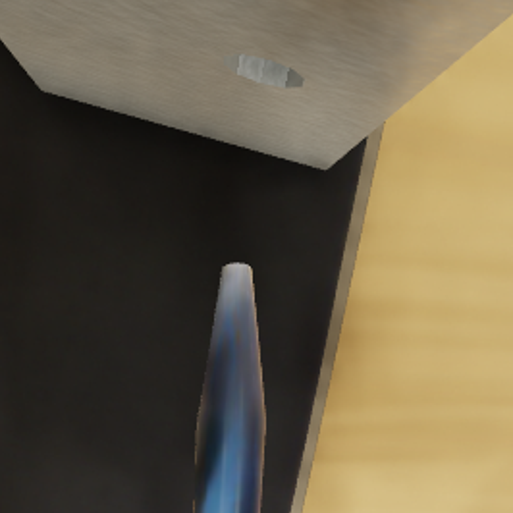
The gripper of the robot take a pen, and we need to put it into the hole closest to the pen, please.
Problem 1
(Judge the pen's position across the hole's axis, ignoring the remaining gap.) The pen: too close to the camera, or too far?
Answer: Too close
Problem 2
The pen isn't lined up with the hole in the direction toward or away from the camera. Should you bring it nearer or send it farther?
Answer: Farther
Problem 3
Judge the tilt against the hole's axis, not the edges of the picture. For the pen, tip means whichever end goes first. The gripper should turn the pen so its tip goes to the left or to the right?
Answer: So the tip goes to the right.
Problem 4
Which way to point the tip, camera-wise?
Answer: Toward the camera.
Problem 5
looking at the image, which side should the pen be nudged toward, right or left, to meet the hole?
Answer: left
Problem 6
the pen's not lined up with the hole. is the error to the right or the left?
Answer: to the right
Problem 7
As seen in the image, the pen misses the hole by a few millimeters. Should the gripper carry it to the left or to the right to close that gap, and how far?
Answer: To the left, 2 mm
